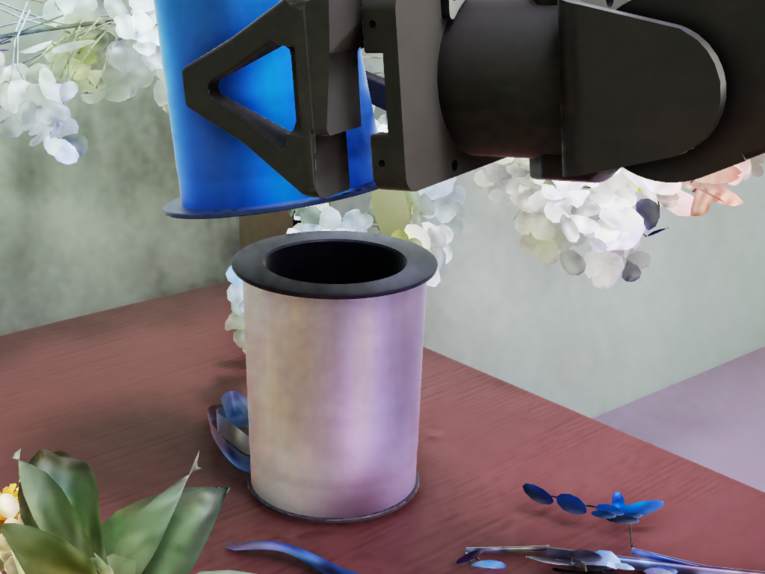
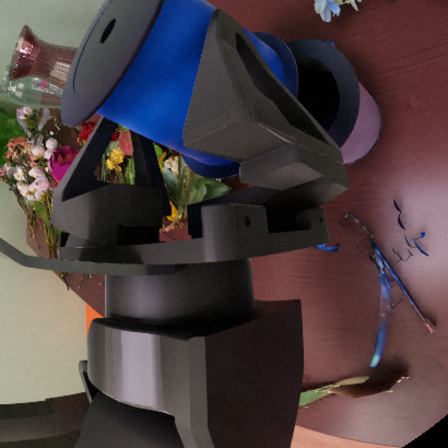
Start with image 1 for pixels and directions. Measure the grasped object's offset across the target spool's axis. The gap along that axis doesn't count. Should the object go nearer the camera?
No
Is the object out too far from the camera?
No
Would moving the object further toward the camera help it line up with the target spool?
No
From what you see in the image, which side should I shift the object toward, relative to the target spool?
The right
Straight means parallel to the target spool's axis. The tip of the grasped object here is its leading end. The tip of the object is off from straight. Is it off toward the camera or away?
toward
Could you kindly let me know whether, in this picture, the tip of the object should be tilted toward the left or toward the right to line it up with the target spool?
The tip should be tilted toward the left.
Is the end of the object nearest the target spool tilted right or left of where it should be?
right
